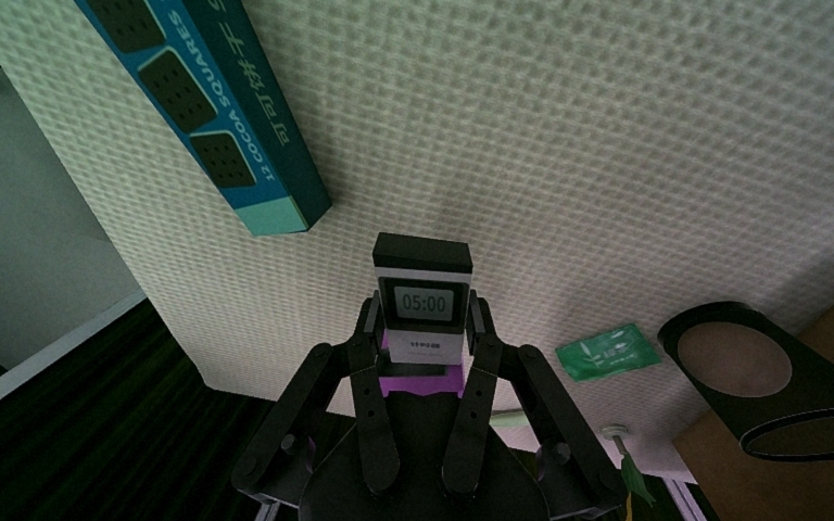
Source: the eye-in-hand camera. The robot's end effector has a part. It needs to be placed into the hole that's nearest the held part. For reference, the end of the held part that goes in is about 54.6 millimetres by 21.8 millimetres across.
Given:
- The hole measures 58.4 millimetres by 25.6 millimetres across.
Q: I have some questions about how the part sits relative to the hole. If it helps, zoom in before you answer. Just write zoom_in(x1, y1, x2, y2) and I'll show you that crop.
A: zoom_in(320, 190, 510, 380)
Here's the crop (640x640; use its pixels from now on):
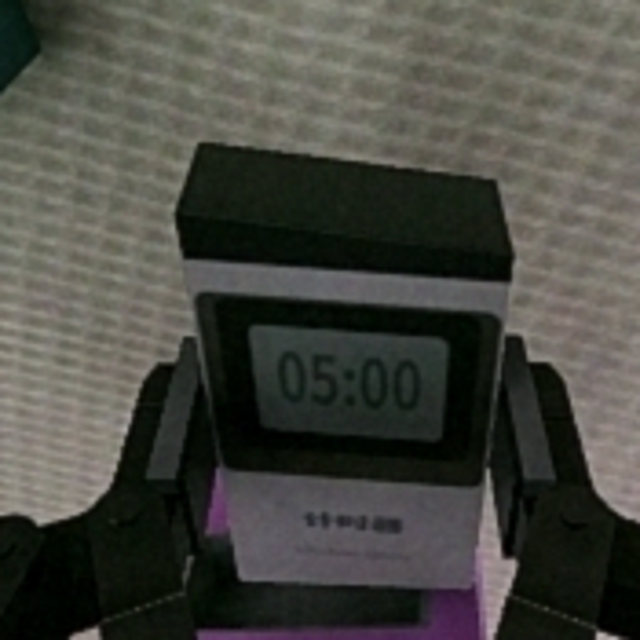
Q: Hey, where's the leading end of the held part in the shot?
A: [355, 544]
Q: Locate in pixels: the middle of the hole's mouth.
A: [300, 576]
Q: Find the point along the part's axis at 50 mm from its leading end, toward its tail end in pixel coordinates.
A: [361, 402]
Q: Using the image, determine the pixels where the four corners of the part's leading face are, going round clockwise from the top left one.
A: [249, 501], [464, 509], [472, 591], [238, 581]
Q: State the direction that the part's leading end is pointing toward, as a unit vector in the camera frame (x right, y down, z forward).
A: [0.00, 0.80, 0.60]
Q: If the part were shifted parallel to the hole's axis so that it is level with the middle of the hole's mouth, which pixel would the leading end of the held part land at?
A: [360, 558]
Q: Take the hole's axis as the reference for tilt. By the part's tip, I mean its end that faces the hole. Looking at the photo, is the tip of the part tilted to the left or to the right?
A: To the left.
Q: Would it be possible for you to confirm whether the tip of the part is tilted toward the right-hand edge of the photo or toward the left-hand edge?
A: It is tilted toward the left-hand edge.
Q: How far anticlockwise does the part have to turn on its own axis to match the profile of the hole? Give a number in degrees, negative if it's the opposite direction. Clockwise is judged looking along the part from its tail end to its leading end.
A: -2
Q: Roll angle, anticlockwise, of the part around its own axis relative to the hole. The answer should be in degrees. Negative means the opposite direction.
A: 2
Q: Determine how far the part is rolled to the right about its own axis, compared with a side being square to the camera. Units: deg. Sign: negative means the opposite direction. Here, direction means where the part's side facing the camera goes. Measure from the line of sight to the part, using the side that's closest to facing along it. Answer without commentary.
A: 1
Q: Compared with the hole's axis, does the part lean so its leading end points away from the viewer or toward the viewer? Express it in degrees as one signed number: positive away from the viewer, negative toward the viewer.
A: 6
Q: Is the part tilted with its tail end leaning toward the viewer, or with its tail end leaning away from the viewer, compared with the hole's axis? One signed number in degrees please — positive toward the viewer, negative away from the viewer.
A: 6
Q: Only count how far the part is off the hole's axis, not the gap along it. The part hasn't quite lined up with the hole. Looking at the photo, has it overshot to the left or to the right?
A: It has overshot to the right.
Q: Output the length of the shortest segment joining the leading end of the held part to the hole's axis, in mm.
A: 15.2 mm
